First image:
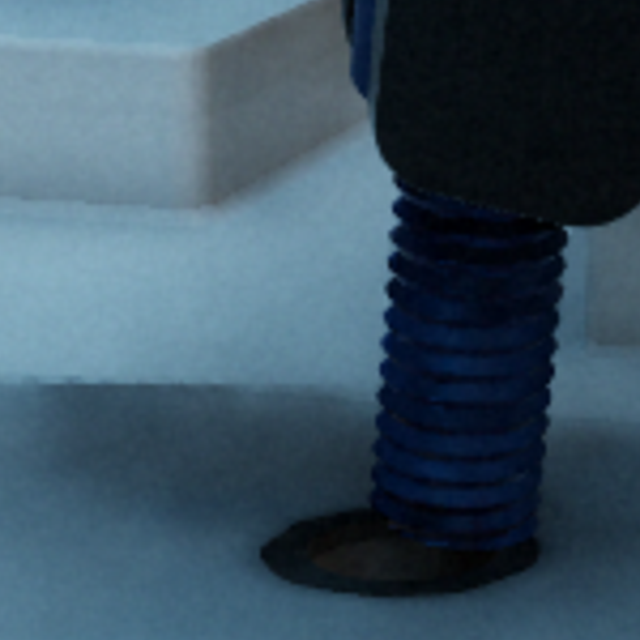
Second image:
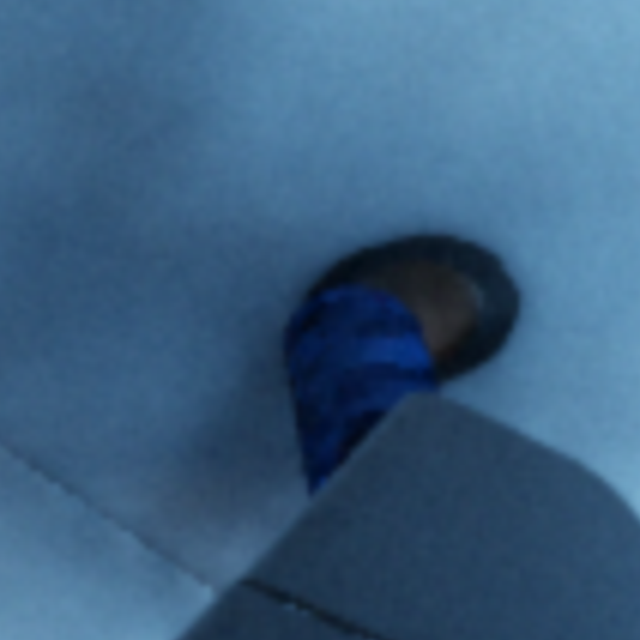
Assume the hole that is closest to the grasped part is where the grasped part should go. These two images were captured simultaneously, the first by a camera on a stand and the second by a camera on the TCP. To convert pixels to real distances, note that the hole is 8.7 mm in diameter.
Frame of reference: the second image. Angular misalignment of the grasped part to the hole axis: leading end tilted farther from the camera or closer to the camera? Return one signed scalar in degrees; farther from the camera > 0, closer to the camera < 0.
8
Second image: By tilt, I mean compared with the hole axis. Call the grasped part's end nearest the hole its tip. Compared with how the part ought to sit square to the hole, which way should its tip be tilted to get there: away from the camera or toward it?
Toward it
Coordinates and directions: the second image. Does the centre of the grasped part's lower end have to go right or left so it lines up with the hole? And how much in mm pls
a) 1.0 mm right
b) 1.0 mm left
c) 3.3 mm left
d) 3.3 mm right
d
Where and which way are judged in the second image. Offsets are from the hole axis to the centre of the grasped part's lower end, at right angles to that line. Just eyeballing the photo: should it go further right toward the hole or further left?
It should go further right.
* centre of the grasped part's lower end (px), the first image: [453, 516]
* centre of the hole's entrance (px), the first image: [402, 549]
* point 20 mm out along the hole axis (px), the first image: [394, 111]
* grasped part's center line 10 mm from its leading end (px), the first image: [472, 312]
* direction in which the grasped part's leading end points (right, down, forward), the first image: [-0.11, 0.87, 0.48]
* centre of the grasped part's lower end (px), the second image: [352, 340]
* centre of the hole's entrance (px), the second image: [406, 319]
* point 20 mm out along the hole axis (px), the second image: [472, 594]
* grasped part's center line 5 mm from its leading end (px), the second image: [364, 394]
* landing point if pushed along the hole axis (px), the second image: [350, 330]
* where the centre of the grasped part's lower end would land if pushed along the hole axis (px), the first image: [453, 533]
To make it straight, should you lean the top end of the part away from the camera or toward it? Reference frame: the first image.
away
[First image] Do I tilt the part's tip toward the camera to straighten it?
Yes.
